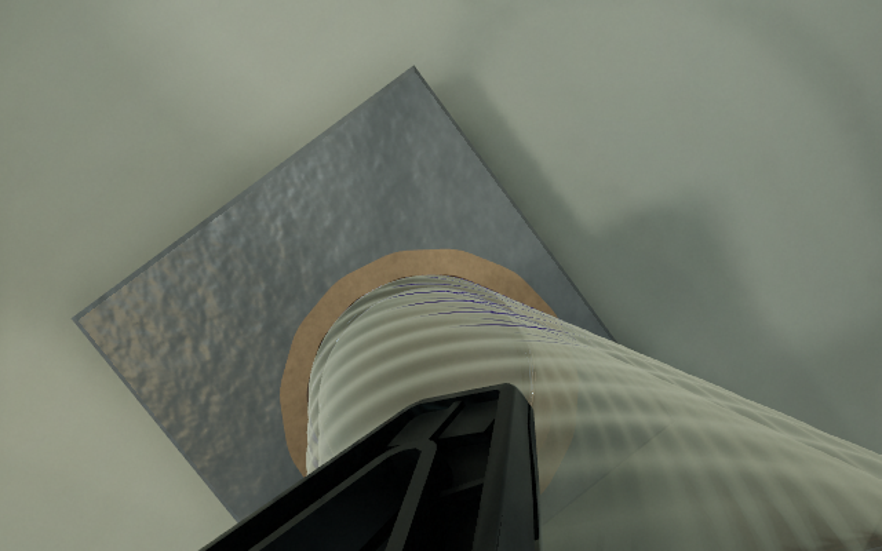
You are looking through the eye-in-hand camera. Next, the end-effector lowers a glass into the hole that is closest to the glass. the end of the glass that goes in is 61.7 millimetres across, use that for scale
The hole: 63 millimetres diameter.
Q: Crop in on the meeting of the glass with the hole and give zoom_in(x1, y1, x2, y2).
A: zoom_in(150, 91, 610, 551)
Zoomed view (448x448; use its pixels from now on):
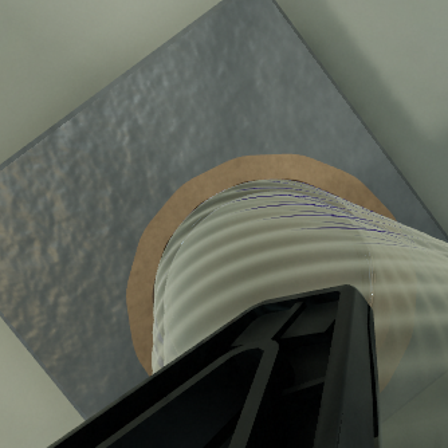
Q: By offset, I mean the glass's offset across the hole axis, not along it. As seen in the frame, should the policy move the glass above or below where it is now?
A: Below
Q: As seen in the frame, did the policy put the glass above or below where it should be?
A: Above
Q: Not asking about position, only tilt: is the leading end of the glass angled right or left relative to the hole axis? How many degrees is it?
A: left, 7 degrees
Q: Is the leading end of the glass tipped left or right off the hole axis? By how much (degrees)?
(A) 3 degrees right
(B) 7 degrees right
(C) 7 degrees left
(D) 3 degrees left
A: C
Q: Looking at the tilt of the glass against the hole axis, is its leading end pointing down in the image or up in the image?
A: up
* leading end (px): (267, 288)
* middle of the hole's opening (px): (274, 299)
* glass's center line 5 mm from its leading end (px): (272, 295)
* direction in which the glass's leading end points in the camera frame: [-0.23, -0.20, 0.95]
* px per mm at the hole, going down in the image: 3.8
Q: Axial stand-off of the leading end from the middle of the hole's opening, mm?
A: Unclear when looking along the axis: about 0 to 19 mm. A side view would settle it.
